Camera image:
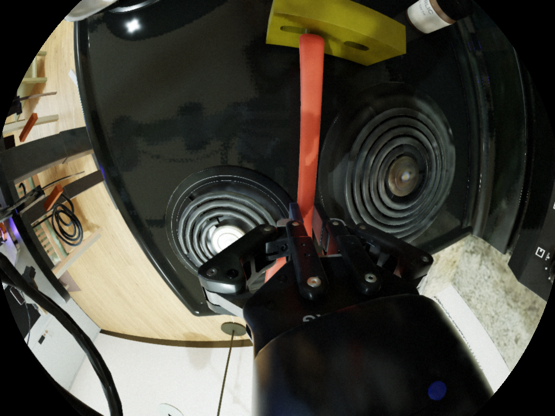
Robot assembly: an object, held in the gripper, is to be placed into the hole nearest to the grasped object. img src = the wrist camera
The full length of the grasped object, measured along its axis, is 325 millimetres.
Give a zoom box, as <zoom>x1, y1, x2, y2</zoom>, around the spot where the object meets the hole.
<zoom>250, 20, 350, 120</zoom>
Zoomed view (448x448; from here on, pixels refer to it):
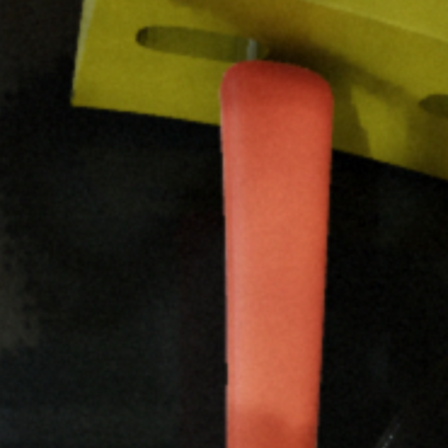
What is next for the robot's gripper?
Tilt the object's rear end 4 degrees left, pivoting on its leading end. Move the object 13 mm left. Then guide it straight in.
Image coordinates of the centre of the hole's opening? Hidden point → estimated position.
[201, 44]
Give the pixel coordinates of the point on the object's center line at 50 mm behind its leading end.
[274, 316]
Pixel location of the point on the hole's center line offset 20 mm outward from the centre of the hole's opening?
[192, 135]
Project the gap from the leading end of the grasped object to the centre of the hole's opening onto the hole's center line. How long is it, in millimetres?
4 mm
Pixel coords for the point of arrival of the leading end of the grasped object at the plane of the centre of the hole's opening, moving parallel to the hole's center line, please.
[277, 50]
